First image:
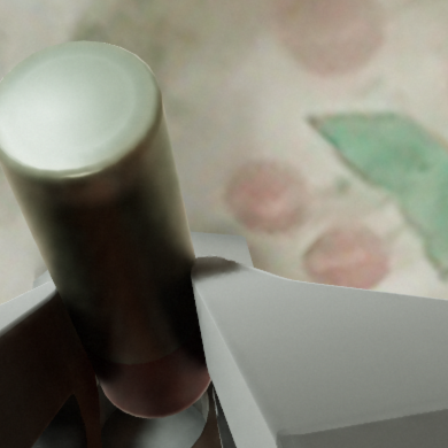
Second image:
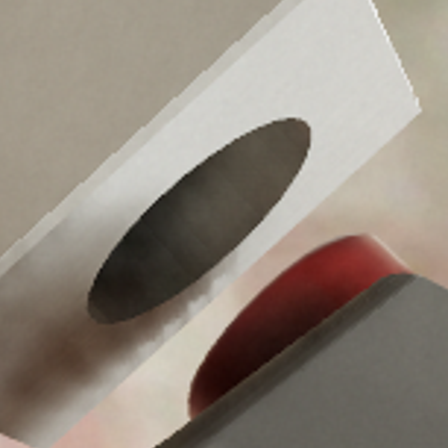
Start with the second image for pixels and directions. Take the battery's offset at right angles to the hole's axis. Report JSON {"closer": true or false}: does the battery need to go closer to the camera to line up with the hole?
{"closer": true}
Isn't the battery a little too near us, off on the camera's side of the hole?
No
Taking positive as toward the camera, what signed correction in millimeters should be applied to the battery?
+3.3 mm
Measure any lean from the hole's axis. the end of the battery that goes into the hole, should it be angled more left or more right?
right
